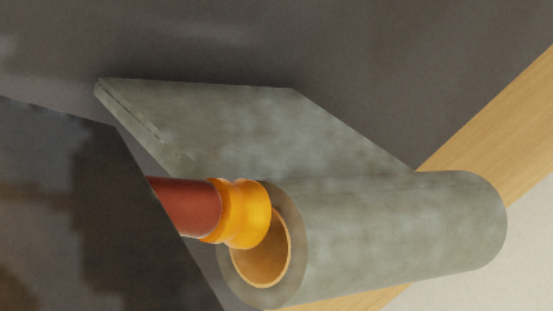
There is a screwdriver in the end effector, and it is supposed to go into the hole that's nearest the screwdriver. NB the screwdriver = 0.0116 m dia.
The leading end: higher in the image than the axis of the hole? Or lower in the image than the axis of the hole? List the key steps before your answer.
Leading end at (248, 214), hole at (258, 244)
Gap along the axis ≈ 2.3 mm
Pushed straight in, it lands at (258, 213)
Its miss has a component of 30.7 px up in the image
Scale that way ≈ 5.94 px/mm
Offset = 30.7 / 5.94 = 5.2 mm
So: higher
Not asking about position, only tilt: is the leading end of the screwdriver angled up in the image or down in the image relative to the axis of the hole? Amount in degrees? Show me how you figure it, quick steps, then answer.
Leading end at (248, 214)
10 mm back along its center line: (203, 209)
If it were straight, that would be at (203, 218)
The difference has a component of 9.2 px up in the image
At about 6.3 px/mm, that's 9.2 / 6.3 = 1.5 mm
Its back end leans asin(1.5 / 10) = 9° that way, so its leading end points down in the image
So: down, 9°
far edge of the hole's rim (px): (231, 246)
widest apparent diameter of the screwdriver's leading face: 69 px
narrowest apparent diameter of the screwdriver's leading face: 48 px
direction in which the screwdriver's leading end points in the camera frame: [0.79, 0.11, 0.60]
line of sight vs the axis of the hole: 45°
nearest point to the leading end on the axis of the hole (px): (248, 245)
